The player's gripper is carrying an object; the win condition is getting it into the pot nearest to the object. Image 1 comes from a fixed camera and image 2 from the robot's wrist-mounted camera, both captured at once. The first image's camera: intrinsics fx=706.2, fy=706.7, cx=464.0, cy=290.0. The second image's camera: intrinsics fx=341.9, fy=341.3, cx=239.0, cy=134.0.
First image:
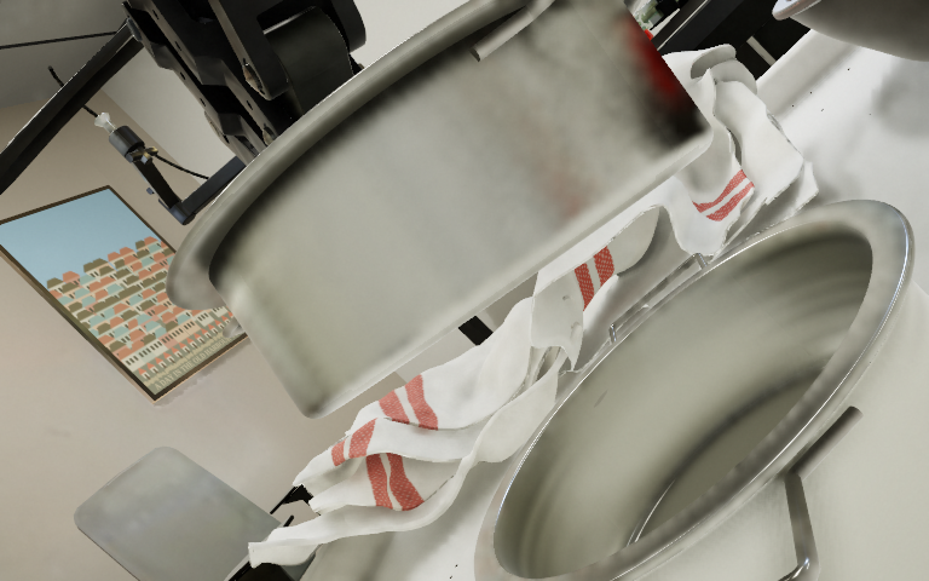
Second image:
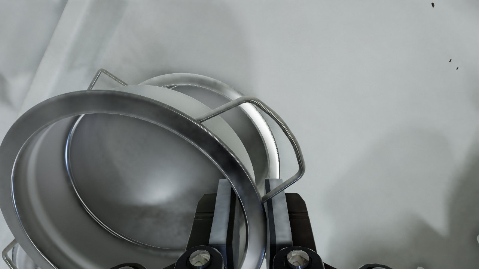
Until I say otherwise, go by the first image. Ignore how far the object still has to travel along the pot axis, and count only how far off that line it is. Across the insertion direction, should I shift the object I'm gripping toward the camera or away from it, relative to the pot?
I should shift it away from the camera.

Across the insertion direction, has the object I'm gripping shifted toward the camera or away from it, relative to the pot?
It has shifted toward the camera.

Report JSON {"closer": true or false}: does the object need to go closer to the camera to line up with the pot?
{"closer": false}

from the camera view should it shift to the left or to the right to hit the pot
to the right

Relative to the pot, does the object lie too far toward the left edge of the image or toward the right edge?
It lies too far toward the left edge.

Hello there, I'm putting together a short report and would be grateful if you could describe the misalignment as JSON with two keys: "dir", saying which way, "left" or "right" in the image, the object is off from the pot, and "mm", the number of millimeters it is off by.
{"dir": "left", "mm": 6}

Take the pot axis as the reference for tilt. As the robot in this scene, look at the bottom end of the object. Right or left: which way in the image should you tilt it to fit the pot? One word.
right

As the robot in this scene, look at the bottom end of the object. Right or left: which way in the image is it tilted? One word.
left

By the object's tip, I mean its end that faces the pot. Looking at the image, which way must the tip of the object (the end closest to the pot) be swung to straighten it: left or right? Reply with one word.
right

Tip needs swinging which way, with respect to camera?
Away from the camera.

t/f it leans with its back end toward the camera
false
